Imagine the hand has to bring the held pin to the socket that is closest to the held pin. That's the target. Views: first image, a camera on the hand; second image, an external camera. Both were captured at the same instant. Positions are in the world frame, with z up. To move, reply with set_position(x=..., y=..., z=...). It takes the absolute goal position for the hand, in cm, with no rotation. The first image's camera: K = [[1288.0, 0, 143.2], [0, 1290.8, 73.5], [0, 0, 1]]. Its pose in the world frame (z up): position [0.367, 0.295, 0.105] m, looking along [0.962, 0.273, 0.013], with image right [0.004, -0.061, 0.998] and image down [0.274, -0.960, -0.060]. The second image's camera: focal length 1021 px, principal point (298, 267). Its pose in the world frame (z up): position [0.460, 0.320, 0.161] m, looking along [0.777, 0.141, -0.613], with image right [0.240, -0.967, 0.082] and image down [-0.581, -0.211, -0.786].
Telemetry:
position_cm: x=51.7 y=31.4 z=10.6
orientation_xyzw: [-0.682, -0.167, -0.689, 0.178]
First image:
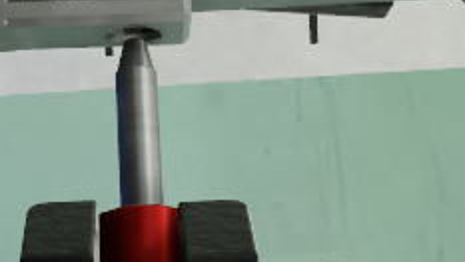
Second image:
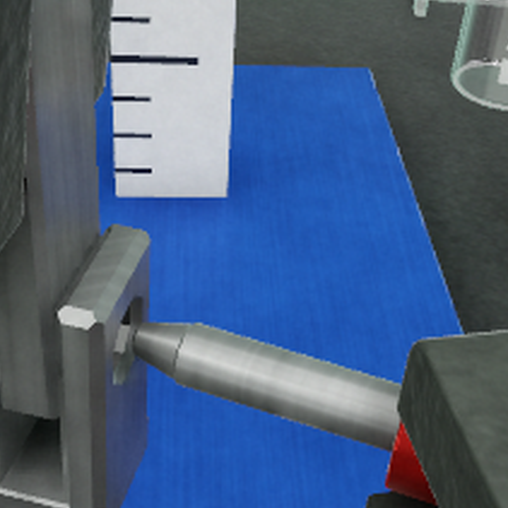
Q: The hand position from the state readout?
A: x=51.7 y=31.4 z=10.6
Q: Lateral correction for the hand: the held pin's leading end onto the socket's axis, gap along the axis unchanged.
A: set_position(x=51.7, y=31.4, z=10.6)
